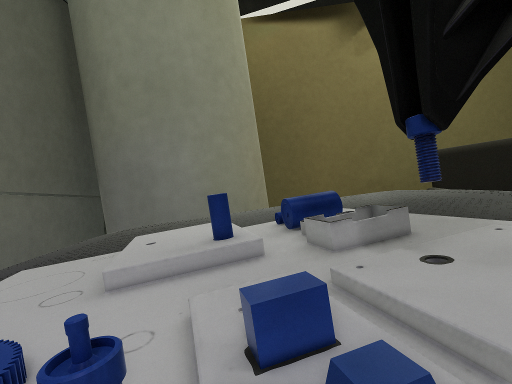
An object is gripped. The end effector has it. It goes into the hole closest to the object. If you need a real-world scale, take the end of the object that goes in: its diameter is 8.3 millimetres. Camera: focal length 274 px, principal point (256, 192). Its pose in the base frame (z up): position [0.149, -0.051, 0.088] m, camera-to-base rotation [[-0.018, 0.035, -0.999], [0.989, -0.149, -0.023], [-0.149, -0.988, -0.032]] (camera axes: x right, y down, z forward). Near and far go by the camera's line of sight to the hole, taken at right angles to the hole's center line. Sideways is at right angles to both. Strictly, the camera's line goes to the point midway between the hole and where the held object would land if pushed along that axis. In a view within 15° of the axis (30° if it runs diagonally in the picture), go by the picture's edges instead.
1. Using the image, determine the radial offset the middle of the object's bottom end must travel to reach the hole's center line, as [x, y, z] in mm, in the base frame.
[-2.0, -0.9, 0.0]
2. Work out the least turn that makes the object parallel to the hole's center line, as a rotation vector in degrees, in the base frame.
[3, 5, 0]
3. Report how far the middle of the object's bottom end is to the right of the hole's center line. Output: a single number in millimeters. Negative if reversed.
1.8
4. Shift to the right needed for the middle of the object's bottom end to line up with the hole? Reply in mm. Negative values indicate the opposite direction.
-1.8
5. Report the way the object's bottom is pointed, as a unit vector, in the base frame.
[0.09, -0.05, -0.99]
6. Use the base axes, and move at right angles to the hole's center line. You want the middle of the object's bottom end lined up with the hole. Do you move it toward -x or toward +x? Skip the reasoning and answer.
-x
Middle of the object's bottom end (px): (431, 181)
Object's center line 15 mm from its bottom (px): (426, 146)
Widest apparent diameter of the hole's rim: 24 px
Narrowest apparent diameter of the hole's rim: 6 px
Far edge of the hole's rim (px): (435, 256)
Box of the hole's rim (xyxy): [424, 256, 448, 262]
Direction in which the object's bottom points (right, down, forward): [0.10, 0.99, -0.06]
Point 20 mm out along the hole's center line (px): (430, 214)
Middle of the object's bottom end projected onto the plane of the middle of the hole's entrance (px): (441, 260)
